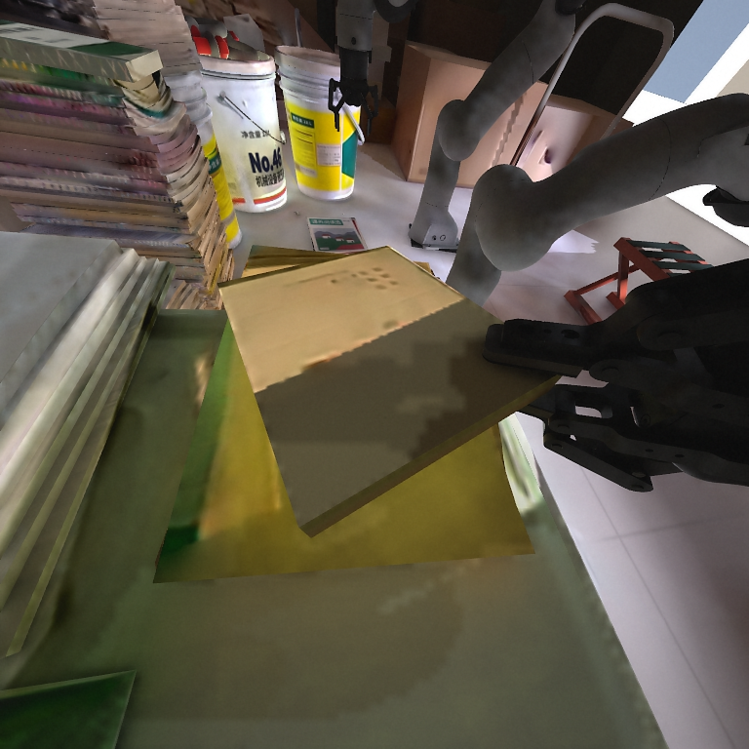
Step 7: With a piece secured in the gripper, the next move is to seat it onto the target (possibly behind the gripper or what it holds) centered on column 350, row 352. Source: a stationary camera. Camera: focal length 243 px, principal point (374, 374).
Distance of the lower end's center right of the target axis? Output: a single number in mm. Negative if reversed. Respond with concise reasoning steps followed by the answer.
Lower end at (364, 342), target at (350, 352)
Gap along the axis ≈ 21.6 mm
Pushed straight on, it lands at (361, 362)
Its miss has a component of 11.6 px right
Scale that way ≈ 1.43 px/mm
Offset = 11.6 / 1.43 = 8.1 mm
Answer: 8.1

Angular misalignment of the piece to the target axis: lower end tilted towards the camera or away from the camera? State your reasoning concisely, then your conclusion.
If it were straight, the piece would be seen about 41° from end-on
It's seen about 49° from end-on
Its upper end leans 49 - 41 = 8° away from the camera, so its lower end points towards the camera
Answer: towards

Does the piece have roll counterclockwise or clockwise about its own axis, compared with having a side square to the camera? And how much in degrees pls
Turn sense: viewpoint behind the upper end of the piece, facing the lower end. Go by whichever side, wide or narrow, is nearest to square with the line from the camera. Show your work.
Across its lower end, its midline runs from (253, 383) to (446, 312)
Square to the camera, that would run from (255, 345) to (470, 340)
So it's rolled about 27° counterclockwise
Answer: 27° counterclockwise

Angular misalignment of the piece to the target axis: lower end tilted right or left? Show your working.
Lower end at (364, 342)
10 mm back along its center line: (364, 329)
If it were straight, that would be at (366, 331)
The difference has a component of 2.3 px left
At about 1.71 px/mm, that's 2.3 / 1.71 = 1.3 mm
Its upper end leans asin(1.3 / 10) = 7° that way, so its lower end points right
Answer: right

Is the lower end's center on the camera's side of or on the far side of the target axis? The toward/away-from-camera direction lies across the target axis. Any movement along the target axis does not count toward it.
camera's side

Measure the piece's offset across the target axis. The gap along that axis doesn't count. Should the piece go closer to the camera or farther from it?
Farther

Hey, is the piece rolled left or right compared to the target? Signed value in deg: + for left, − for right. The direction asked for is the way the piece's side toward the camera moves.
-25

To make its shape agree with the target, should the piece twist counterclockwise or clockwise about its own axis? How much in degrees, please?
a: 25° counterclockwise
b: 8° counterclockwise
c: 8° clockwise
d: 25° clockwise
d
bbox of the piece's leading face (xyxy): [229, 267, 550, 544]
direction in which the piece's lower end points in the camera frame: [-0.01, 0.67, 0.75]
